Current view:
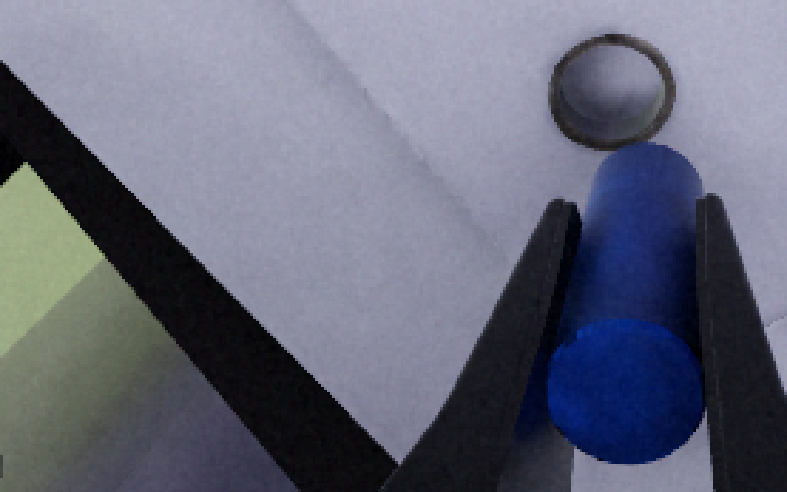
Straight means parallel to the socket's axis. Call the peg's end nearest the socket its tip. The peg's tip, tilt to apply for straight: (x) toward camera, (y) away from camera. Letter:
x
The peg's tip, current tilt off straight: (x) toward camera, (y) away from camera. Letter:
y
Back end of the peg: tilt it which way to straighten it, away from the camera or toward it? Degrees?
Away from the camera, 6.3°
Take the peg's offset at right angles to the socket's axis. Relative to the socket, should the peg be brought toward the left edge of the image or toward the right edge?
It should be brought toward the left edge.
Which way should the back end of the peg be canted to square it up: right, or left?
It should be canted right.
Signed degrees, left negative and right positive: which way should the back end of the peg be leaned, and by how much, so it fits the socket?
+5.6°
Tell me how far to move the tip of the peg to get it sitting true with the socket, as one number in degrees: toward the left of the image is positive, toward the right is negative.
5.6°
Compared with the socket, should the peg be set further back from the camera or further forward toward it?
Further forward
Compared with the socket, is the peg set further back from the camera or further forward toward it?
Further back
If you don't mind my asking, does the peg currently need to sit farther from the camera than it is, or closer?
closer
